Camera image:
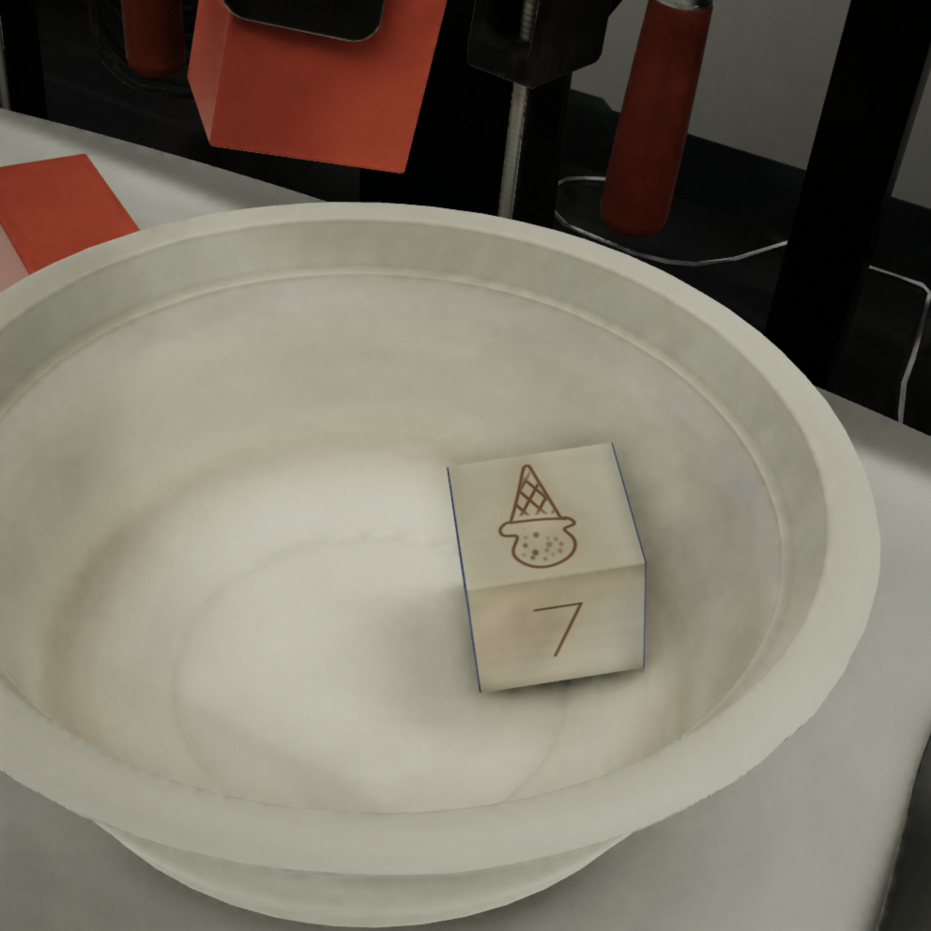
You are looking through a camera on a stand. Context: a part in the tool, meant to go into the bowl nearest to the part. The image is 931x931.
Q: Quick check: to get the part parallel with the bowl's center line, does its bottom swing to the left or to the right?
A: right

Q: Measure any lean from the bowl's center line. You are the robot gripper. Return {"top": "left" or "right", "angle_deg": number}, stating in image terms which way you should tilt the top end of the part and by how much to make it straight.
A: {"top": "left", "angle_deg": 10.9}

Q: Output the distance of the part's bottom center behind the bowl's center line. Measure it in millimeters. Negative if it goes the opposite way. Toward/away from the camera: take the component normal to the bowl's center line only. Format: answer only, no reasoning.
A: 30

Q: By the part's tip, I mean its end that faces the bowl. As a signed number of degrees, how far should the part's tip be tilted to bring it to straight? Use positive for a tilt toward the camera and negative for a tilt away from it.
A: -6.6°

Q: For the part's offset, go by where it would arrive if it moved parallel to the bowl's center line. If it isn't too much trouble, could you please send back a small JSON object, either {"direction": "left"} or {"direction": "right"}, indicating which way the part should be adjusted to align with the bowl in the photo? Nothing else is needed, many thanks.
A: {"direction": "right"}
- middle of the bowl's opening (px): (383, 437)
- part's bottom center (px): (292, 125)
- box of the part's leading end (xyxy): [185, 78, 405, 175]
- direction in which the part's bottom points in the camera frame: [-0.26, 0.82, 0.50]
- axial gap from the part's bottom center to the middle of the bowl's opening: 38 mm
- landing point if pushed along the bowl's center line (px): (294, 328)
